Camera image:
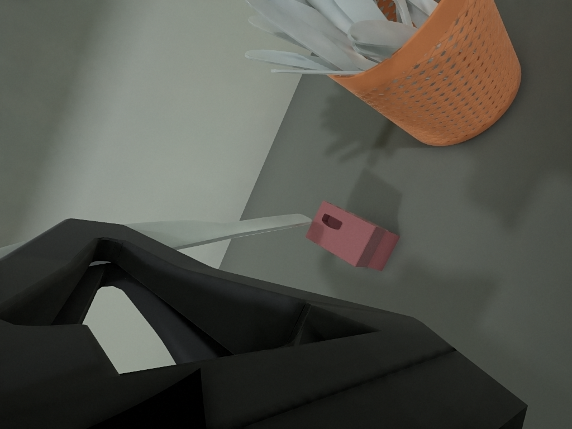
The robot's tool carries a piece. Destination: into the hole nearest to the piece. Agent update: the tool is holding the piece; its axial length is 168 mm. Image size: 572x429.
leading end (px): x=306, y=218
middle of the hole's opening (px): x=331, y=222
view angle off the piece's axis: 20°
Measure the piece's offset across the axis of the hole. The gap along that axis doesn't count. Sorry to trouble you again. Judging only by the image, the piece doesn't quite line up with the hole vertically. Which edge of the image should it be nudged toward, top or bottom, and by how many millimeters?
Top, 2.2 mm
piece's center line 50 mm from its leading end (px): x=272, y=223
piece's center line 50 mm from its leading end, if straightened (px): x=261, y=205
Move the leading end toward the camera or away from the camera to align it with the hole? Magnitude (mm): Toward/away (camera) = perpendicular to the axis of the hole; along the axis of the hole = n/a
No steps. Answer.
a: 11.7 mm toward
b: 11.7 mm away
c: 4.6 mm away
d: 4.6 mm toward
d
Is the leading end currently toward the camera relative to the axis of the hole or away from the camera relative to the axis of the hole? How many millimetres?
away, 4.6 mm
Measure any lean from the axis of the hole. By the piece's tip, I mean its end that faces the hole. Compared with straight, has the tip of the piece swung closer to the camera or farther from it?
farther
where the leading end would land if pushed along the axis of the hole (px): x=324, y=223
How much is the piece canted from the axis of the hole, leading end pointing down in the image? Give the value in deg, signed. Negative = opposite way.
-8
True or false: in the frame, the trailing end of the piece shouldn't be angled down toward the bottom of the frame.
True
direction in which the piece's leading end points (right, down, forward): [0.40, -0.04, 0.91]
